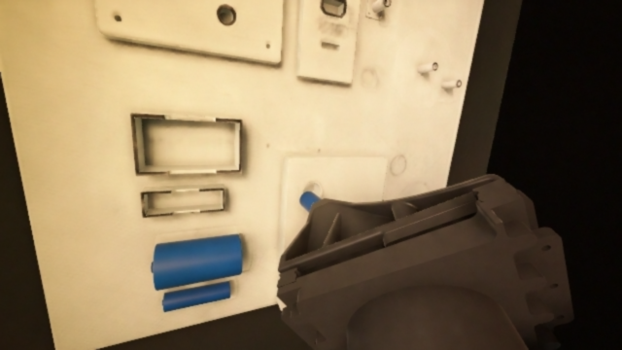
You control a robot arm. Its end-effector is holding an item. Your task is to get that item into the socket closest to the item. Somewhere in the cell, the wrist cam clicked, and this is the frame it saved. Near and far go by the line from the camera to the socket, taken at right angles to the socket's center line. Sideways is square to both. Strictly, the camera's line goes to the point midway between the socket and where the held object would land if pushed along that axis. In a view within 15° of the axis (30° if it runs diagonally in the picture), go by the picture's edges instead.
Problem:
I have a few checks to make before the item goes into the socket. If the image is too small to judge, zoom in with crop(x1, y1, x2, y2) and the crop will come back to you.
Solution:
crop(230, 140, 330, 240)
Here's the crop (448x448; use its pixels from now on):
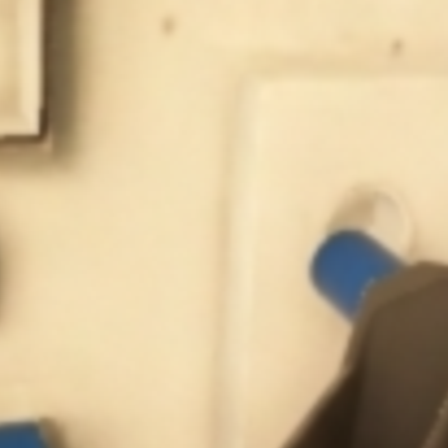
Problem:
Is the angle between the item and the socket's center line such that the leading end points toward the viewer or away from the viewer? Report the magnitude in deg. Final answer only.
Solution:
away, 1.4 deg
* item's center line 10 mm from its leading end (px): (365, 282)
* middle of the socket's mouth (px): (366, 232)
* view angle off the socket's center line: 30.6 deg
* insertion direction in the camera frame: [-0.41, -0.24, 0.88]
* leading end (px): (346, 266)
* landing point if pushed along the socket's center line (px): (342, 263)
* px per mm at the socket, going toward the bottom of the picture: 5.0
